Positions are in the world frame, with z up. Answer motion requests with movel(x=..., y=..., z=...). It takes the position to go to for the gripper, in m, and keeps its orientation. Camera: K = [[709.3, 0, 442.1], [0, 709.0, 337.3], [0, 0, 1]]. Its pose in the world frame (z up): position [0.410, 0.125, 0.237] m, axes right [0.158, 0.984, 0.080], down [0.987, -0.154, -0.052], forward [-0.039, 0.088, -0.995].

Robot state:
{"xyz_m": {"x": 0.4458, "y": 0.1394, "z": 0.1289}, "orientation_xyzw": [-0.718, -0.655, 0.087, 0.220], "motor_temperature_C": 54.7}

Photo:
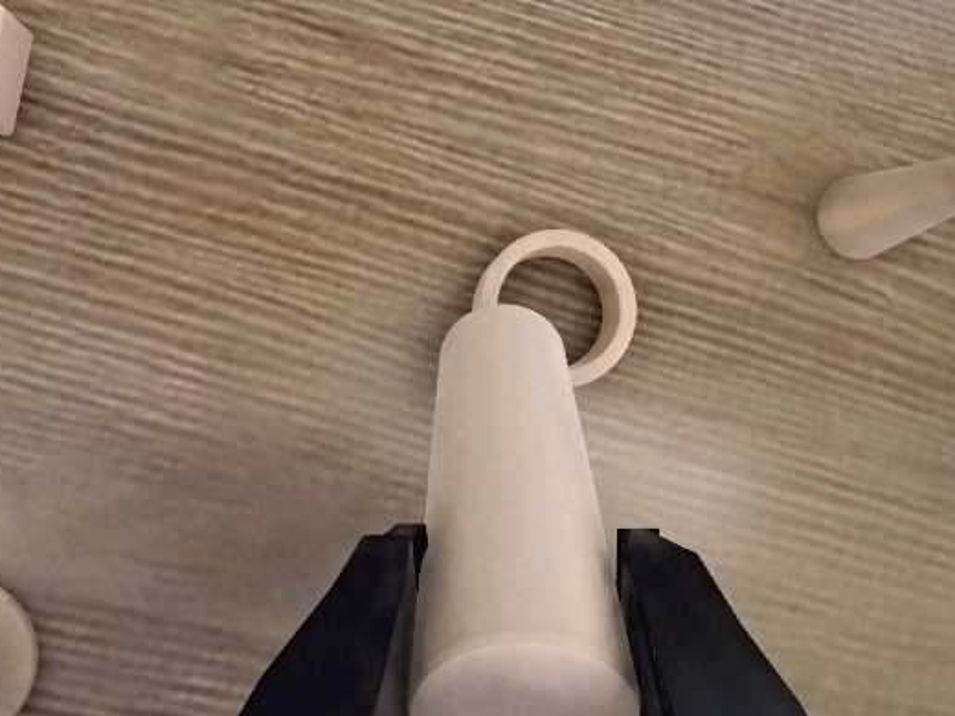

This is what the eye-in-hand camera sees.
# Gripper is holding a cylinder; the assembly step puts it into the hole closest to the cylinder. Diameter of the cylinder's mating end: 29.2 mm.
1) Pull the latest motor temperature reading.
54.7 C

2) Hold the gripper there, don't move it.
movel(x=0.4458, y=0.1394, z=0.1289)
